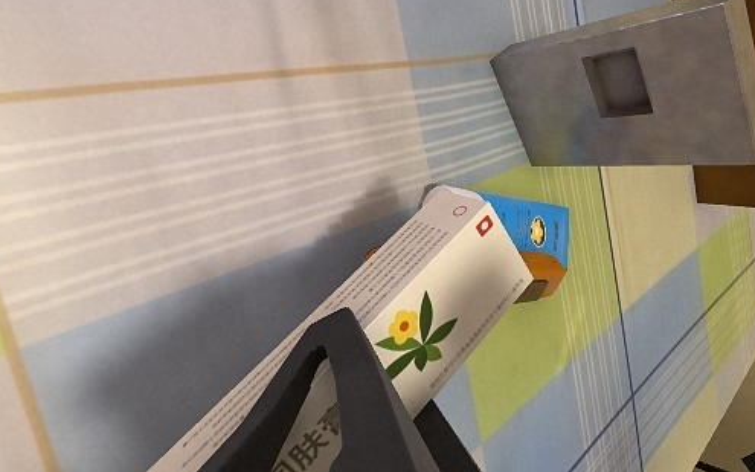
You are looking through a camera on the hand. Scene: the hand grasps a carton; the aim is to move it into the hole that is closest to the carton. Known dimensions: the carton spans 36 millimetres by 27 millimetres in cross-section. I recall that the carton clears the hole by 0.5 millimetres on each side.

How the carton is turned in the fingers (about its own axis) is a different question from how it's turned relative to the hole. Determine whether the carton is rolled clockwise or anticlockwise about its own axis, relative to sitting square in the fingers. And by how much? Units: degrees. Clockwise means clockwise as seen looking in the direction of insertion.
Anticlockwise, 0.8°
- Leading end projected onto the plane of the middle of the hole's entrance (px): (624, 77)
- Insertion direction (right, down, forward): [0.66, -0.53, 0.54]
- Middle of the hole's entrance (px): (616, 85)
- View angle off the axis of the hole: 33.4°
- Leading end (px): (486, 232)
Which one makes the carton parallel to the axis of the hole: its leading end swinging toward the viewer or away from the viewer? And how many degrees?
Away, 11.7°
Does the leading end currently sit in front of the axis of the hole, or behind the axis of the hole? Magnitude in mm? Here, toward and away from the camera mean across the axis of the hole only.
In front, 6 mm
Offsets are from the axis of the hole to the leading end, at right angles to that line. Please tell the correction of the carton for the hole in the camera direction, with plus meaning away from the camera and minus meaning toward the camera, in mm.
+6 mm
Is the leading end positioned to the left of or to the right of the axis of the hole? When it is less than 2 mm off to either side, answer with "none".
none
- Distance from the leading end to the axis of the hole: 6 mm
